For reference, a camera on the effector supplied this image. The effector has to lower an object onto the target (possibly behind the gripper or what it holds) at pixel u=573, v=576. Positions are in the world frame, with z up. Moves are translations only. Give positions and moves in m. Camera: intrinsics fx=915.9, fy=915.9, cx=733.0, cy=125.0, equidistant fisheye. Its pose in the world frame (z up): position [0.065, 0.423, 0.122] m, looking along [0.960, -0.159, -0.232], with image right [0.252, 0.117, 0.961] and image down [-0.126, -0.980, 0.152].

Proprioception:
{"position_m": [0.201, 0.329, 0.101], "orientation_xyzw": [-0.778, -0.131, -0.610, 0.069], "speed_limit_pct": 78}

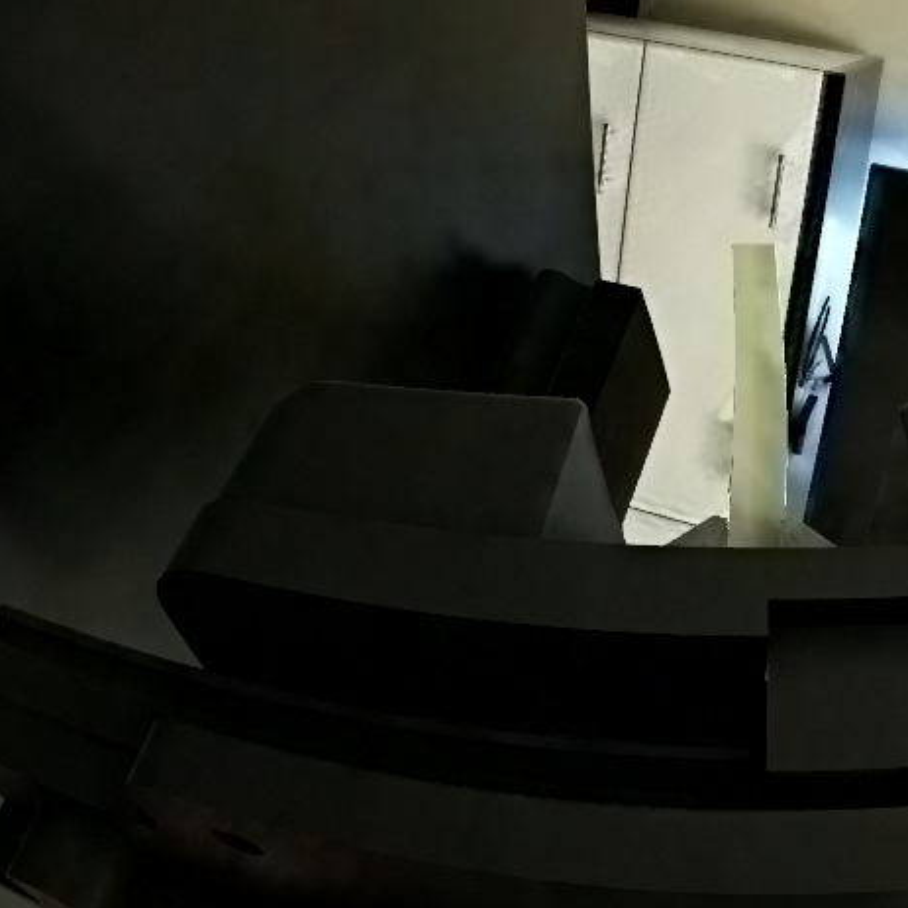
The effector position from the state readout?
[0.201, 0.329, 0.101]
